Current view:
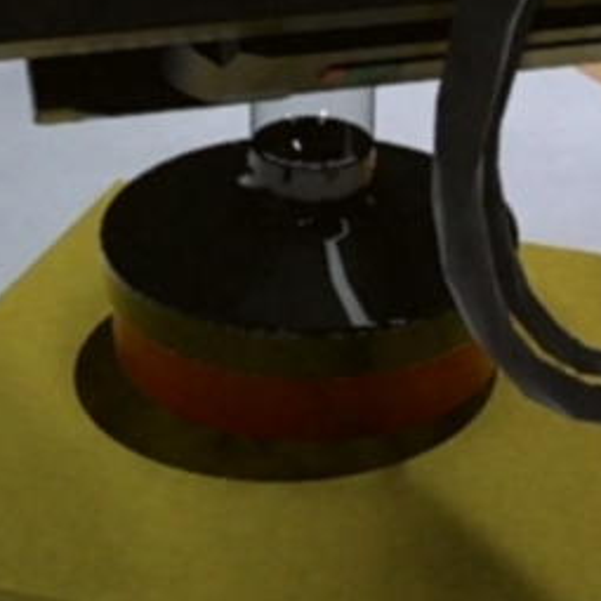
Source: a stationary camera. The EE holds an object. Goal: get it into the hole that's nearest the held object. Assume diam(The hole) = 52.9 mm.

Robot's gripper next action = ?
Shift the object 2.9 mm to the left and 5.8 mm nearer to the camera. Then slide it straight in.

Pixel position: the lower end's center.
(310, 332)

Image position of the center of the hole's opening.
(287, 362)

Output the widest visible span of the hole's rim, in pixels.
423 px

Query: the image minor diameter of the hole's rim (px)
219 px

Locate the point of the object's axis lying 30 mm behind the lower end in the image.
(312, 122)

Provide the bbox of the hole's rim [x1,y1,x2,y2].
[74, 262, 497, 482]

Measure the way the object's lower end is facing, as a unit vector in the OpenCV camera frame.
[-0.06, 0.88, 0.47]

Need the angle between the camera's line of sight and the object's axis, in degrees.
58 deg

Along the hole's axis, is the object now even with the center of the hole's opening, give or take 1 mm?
Yes

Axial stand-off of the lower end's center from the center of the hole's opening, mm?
0.9 mm

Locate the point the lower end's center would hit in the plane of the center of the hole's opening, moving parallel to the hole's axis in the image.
(310, 338)
